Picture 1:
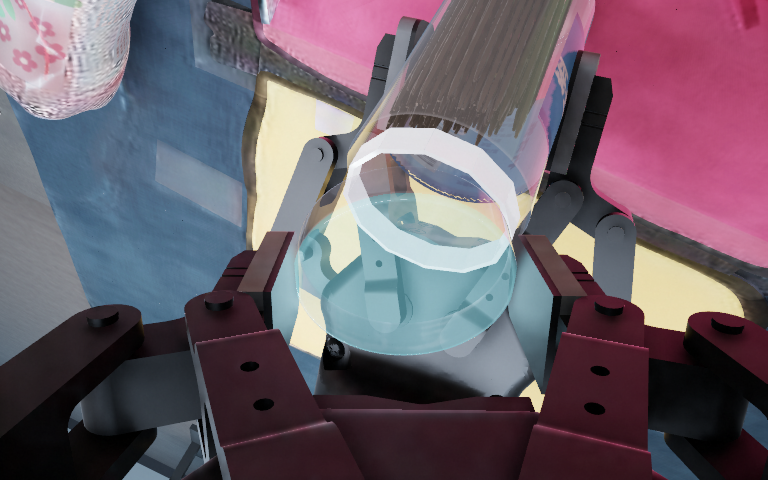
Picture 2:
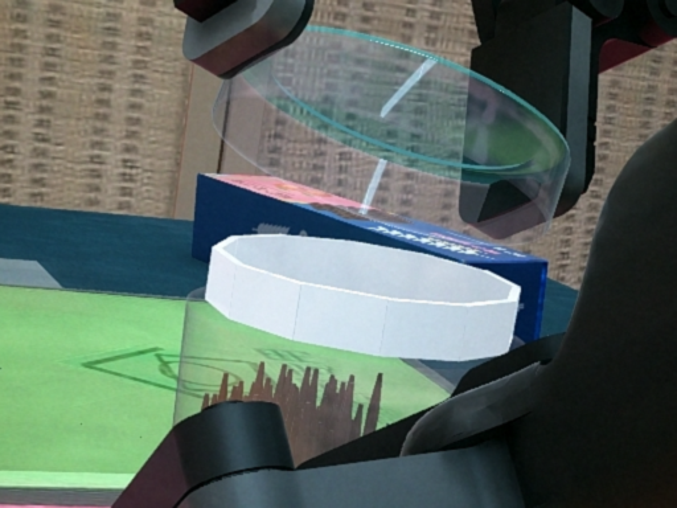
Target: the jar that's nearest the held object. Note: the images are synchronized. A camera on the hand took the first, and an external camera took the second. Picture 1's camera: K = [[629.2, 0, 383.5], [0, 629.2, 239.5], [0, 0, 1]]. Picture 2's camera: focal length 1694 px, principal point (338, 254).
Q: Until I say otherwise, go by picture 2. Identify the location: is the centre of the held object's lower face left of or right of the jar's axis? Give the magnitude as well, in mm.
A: left, 0.7 mm
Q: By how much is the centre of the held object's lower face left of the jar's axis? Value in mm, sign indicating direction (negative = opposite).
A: 0.7
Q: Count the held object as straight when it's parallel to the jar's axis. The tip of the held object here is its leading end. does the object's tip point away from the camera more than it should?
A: no
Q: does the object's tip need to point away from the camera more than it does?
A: yes
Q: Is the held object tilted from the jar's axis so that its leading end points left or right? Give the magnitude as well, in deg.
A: left, 10 degrees
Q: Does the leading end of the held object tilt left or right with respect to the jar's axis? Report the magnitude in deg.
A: left, 10 degrees
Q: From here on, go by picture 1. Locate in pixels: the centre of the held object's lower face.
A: (404, 253)
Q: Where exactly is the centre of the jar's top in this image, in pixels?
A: (424, 216)
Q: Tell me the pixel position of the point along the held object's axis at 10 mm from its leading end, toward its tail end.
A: (404, 280)
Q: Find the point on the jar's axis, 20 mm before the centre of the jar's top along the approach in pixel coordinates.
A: (397, 272)
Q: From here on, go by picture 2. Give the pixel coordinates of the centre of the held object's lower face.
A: (377, 176)
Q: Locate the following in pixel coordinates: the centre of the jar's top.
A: (368, 266)
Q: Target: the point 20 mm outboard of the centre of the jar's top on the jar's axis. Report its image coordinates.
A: (387, 138)
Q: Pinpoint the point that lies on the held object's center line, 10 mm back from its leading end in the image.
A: (398, 117)
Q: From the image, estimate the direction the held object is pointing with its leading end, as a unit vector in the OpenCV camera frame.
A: [-0.32, 0.92, -0.22]
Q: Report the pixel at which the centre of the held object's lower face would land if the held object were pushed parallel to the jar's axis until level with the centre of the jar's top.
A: (364, 265)
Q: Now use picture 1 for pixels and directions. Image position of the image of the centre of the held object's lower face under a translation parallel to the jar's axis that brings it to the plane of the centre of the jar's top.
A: (422, 214)
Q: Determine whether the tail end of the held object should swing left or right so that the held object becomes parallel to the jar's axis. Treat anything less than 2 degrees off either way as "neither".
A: left
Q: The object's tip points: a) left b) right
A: a
